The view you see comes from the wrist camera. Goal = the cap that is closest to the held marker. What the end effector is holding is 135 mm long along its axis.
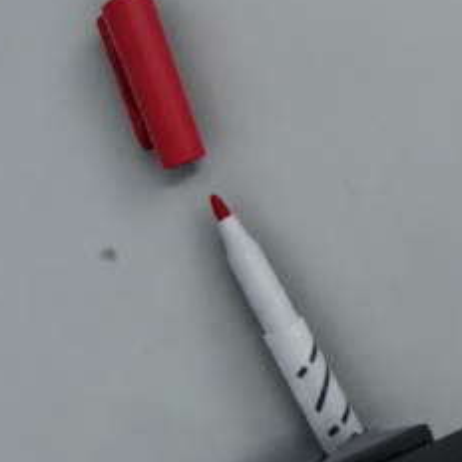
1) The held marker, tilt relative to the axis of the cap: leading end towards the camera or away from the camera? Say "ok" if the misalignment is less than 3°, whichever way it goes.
Away

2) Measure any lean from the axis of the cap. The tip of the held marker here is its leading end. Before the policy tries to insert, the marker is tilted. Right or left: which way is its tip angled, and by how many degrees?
Left, 8 degrees
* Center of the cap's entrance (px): (185, 163)
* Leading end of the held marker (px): (212, 194)
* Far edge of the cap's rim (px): (185, 163)
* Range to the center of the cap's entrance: 16.7 cm
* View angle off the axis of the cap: 88°
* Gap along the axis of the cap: 9.0 mm
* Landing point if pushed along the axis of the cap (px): (199, 158)
